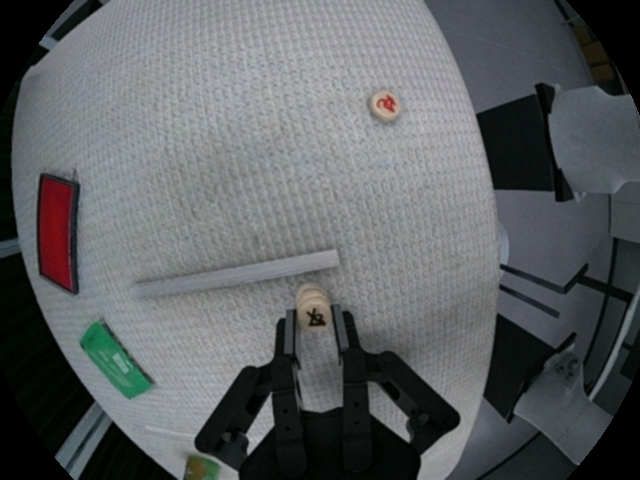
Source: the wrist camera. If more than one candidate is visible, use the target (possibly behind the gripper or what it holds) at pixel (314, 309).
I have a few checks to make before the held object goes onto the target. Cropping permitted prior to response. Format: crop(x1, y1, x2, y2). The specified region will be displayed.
crop(260, 250, 360, 350)
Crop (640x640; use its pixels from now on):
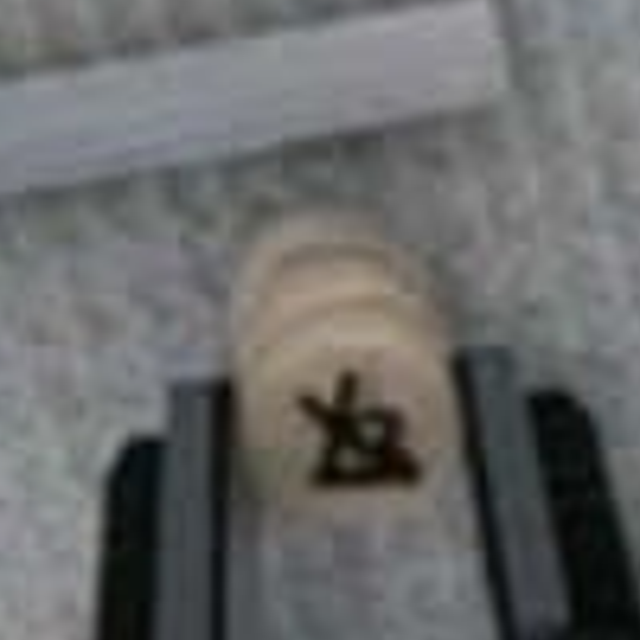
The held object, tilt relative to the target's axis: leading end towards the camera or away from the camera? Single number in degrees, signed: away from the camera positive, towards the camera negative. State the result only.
+1
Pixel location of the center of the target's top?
[347, 380]
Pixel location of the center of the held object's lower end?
[349, 391]
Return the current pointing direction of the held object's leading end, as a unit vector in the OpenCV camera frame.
[-0.03, -0.17, 0.98]
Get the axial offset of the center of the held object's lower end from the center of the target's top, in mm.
2.3
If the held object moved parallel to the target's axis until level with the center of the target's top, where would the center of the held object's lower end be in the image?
[347, 382]
